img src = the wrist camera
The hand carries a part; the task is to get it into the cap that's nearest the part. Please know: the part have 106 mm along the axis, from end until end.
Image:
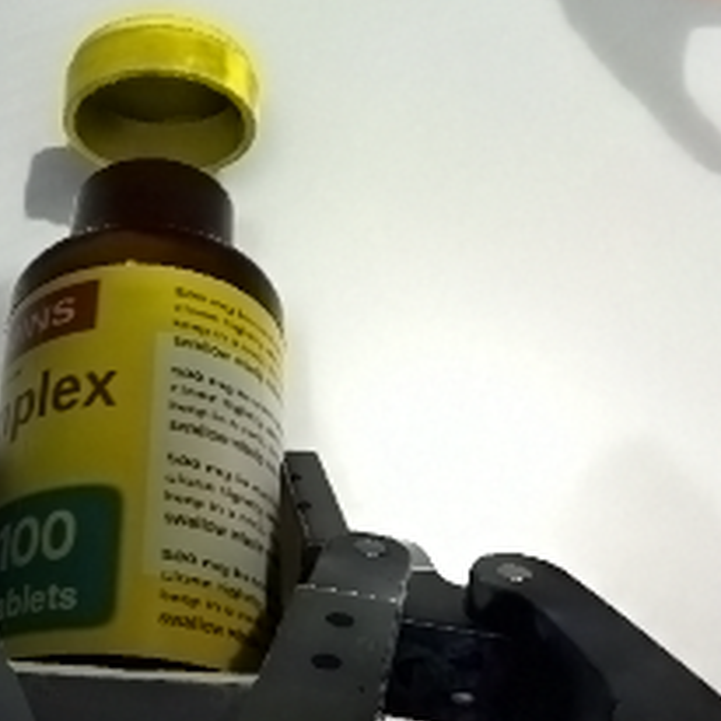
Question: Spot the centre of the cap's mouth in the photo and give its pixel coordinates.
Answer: (159, 127)
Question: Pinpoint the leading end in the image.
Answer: (153, 214)
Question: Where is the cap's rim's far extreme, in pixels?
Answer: (156, 173)
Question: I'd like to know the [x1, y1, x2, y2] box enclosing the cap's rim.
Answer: [73, 74, 245, 173]
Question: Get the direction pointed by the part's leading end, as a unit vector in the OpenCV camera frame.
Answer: [0.06, -0.89, 0.46]
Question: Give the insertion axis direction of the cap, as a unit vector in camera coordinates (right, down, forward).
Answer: [0.06, -0.96, 0.28]
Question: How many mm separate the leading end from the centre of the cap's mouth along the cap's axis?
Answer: 23 mm
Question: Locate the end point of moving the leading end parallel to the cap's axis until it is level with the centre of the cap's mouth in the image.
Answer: (159, 120)
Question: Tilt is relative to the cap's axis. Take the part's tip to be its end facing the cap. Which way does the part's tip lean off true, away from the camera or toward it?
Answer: Away
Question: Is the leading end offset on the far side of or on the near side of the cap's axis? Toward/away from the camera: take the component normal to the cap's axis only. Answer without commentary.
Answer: near side
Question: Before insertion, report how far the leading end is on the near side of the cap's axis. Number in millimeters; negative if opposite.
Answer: 3
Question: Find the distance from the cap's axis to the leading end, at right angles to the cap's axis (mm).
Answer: 3
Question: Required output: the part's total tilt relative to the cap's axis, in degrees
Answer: 11
